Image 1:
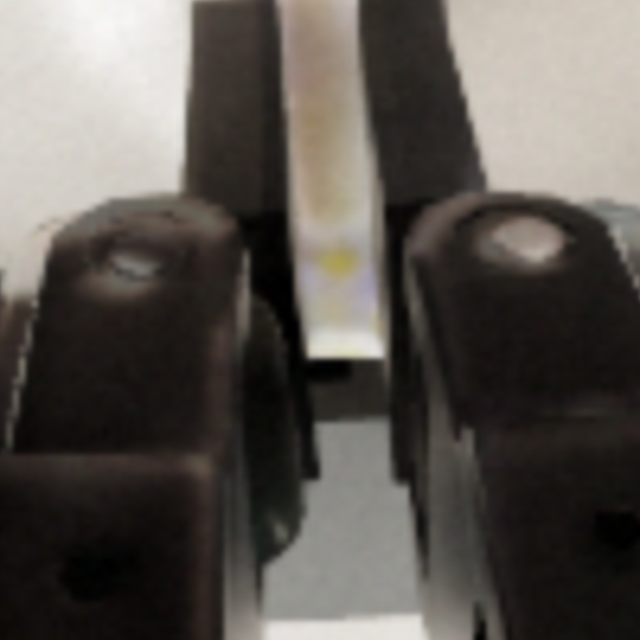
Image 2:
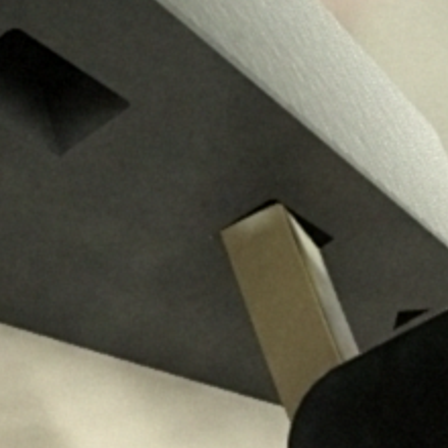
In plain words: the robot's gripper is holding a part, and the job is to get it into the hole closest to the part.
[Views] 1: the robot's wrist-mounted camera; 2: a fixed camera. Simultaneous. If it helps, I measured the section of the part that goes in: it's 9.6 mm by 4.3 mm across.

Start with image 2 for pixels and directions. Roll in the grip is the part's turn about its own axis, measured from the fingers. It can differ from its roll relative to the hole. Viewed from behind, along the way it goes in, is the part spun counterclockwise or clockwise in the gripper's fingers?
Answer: clockwise
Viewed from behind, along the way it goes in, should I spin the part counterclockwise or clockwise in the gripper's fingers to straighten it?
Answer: counterclockwise
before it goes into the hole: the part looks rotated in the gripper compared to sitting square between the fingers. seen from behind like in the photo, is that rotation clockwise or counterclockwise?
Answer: clockwise
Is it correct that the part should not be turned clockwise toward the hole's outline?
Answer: Yes
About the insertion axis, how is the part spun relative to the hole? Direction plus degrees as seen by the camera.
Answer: CW 10.5°
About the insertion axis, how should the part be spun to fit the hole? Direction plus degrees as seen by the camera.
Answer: CCW 10.5°
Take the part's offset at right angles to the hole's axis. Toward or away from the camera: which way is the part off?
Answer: Toward the camera
